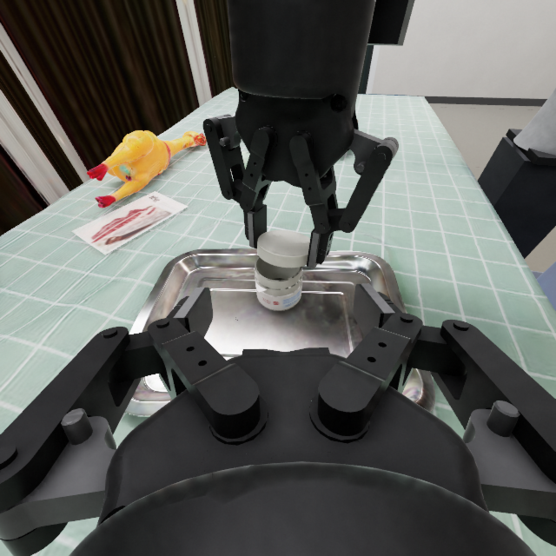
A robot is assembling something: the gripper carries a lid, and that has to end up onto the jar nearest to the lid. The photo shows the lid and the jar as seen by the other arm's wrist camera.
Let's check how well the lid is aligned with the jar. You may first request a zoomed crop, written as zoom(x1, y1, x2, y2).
zoom(230, 200, 340, 310)
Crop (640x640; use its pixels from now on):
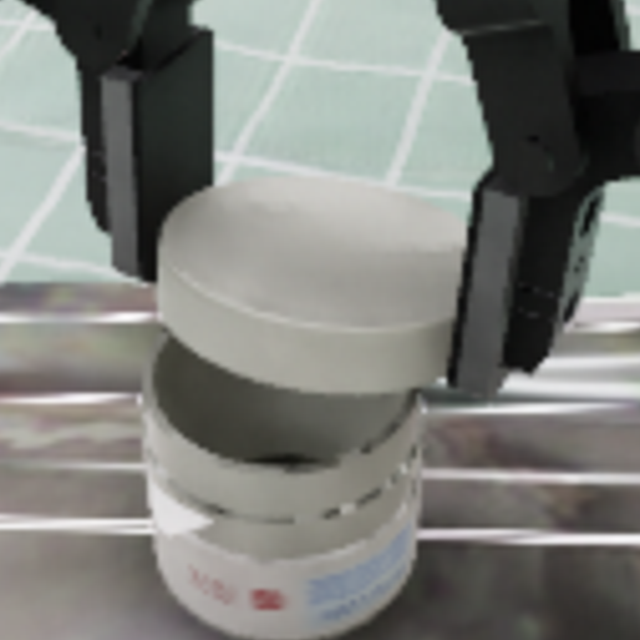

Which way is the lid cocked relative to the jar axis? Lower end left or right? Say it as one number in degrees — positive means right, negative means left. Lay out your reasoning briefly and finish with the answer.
Lower end at (321, 307)
10 mm back along its center line: (328, 252)
If it were straight, that would be at (321, 259)
The difference has a component of 7.8 px right
At about 6.38 px/mm, that's 7.8 / 6.38 = 1.2 mm
Its tail end leans asin(1.2 / 10) = 7° that way, so its lower end points left
So: -7

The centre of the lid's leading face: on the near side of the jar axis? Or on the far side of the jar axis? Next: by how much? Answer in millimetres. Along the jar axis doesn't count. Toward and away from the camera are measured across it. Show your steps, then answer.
Lower end at (321, 307), jar at (281, 372)
Gap along the axis ≈ 10.3 mm
Pushed straight on, it lands at (321, 354)
Its miss has a component of 17.8 px to the far side
Scale that way ≈ 4.14 px/mm
Offset = 17.8 / 4.14 = 4.3 mm
So: Far side, 4.3 mm

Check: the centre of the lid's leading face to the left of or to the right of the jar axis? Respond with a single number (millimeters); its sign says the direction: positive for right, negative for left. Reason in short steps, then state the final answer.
Lower end at (321, 307), jar at (281, 372)
Gap along the axis ≈ 10.3 mm
Pushed straight on, it lands at (321, 354)
Its miss has a component of 40.7 px right
Scale that way ≈ 6.05 px/mm
Offset = 40.7 / 6.05 = 6.7 mm
So: 6.7

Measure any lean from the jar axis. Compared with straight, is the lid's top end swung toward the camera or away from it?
The top end is swung away from the camera.
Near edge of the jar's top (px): (281, 476)
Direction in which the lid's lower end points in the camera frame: [-0.10, 0.82, 0.56]
